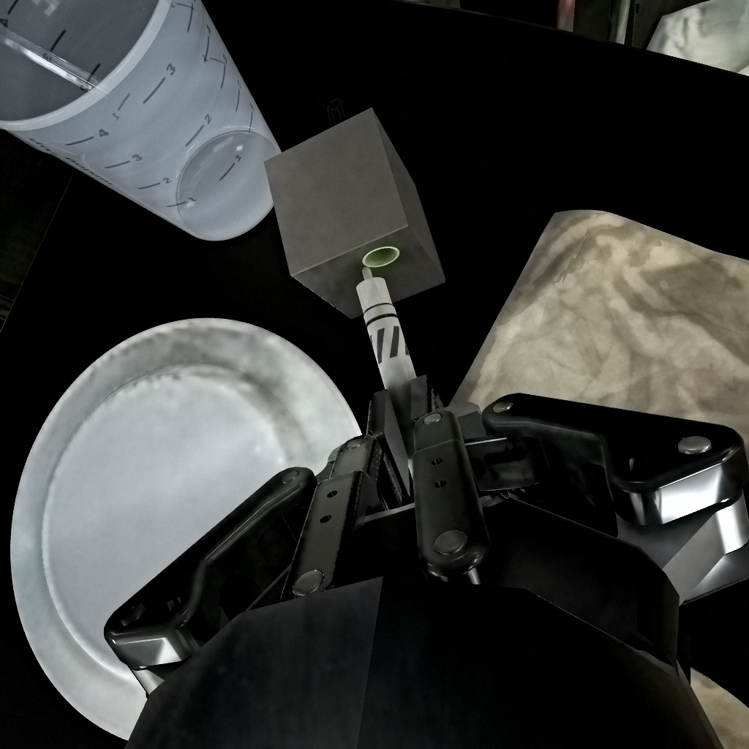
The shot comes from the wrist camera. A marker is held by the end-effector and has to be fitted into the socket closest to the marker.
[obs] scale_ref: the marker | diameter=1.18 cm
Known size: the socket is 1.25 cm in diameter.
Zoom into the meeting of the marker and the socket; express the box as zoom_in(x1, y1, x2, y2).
zoom_in(260, 240, 440, 420)
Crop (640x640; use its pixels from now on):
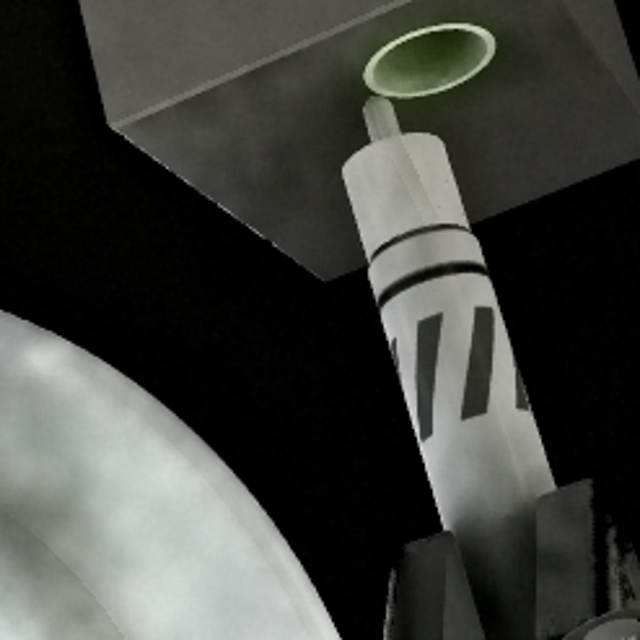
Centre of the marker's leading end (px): (374, 97)
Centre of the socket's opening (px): (429, 61)
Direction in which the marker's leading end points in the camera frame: [-0.27, -0.93, 0.26]
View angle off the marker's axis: 64.1 degrees
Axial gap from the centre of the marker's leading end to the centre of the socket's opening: 2 mm
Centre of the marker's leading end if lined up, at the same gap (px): (435, 79)
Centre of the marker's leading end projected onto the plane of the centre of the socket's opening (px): (369, 79)
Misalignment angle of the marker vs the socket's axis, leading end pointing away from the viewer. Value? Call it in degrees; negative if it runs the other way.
-1.2
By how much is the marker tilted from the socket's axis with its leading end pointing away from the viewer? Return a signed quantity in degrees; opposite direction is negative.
-1.2
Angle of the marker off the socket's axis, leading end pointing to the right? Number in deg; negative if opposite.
-1.4
